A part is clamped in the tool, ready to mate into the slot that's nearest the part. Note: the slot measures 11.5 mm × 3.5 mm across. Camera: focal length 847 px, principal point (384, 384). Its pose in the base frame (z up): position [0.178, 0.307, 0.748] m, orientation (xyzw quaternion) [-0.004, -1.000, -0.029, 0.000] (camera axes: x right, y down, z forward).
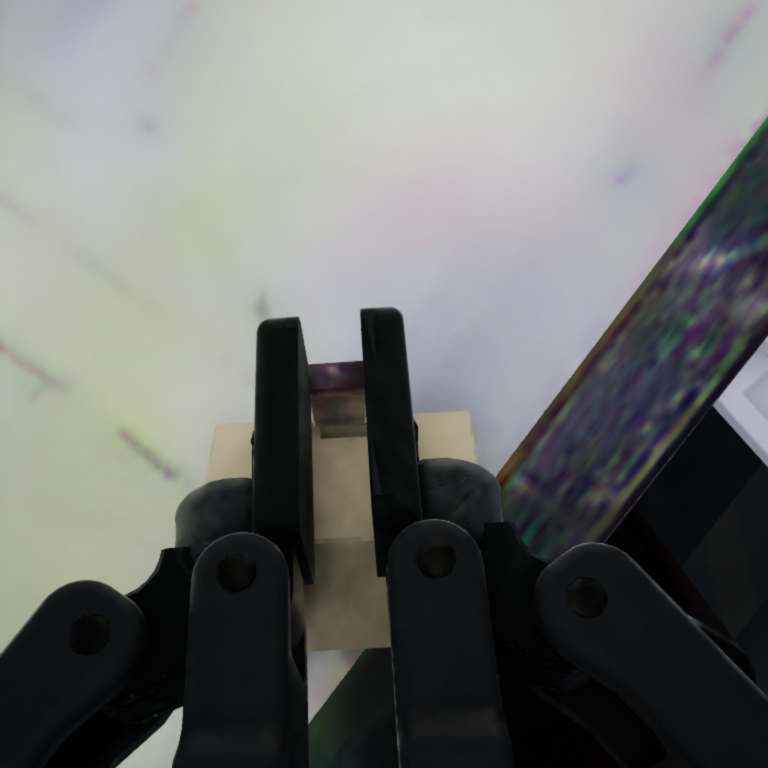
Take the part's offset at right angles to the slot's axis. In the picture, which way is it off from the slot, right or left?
left
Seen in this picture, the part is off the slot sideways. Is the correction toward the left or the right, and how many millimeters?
Toward the right, 1.6 mm
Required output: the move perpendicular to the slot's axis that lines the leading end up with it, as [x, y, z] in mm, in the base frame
[-1.8, 1.1, 1.7]
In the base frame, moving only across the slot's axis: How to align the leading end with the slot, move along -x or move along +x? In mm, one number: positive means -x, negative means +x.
1.8
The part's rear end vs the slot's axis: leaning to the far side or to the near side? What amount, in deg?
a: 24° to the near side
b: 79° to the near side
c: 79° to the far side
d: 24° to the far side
a
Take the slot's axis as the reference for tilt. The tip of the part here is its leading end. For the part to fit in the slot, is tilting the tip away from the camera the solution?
No
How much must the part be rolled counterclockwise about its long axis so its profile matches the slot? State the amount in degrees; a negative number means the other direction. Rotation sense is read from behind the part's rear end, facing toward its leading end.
-3
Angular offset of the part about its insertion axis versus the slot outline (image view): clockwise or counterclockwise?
counterclockwise
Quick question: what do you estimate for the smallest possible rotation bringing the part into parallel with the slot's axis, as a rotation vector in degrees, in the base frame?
[24, 2, 2]
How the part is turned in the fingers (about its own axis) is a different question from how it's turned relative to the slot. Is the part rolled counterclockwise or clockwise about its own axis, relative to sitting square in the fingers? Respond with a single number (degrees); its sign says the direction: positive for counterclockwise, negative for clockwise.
1
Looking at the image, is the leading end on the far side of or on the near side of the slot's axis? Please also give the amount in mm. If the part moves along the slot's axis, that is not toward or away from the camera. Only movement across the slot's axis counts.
2.2 mm to the far side
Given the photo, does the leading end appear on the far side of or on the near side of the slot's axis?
Far side
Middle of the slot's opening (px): (349, 431)
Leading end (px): (339, 421)
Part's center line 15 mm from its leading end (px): (336, 385)
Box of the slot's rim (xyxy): [319, 423, 379, 438]
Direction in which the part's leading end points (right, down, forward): [-0.01, 0.47, 0.88]
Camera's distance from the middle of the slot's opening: 16.3 cm
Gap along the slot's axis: 0.8 mm
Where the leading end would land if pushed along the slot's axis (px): (340, 424)
